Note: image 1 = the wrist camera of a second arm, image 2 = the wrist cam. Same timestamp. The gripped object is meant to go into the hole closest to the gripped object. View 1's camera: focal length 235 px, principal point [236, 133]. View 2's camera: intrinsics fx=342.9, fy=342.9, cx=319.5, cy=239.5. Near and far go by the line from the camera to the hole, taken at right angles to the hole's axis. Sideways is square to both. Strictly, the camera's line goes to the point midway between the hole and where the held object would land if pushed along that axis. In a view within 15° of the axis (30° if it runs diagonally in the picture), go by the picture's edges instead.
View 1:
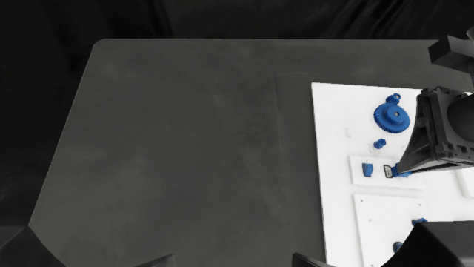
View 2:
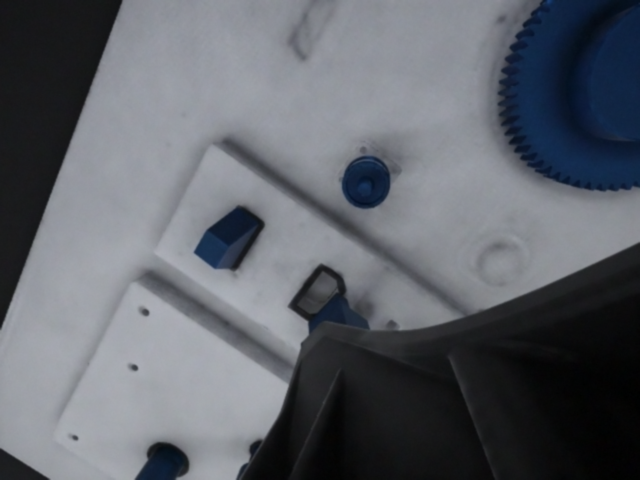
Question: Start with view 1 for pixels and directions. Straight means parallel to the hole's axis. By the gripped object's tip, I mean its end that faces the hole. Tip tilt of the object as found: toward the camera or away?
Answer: As found, the tip is tilted 13° toward the camera.
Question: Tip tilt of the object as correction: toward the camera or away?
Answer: As correction, the tip should be tilted 13° away from the camera.
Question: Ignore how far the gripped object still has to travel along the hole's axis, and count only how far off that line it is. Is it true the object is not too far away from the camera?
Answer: No
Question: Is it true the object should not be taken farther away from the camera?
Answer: Yes
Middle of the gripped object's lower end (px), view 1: [393, 173]
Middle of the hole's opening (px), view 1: [388, 171]
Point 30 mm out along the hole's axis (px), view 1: [400, 165]
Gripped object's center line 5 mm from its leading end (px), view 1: [396, 171]
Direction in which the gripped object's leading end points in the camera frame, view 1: [-0.24, 0.48, 0.85]
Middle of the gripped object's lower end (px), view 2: [330, 313]
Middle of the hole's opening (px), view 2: [319, 295]
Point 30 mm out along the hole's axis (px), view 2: [304, 342]
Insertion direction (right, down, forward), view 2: [0.15, -0.30, 0.94]
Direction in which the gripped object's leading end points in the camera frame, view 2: [-0.07, -0.36, 0.93]
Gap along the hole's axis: 1.6 mm
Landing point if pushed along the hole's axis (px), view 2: [330, 311]
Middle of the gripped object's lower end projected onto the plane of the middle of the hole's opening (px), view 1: [393, 173]
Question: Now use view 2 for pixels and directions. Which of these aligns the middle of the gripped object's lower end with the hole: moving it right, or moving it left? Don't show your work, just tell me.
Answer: Left
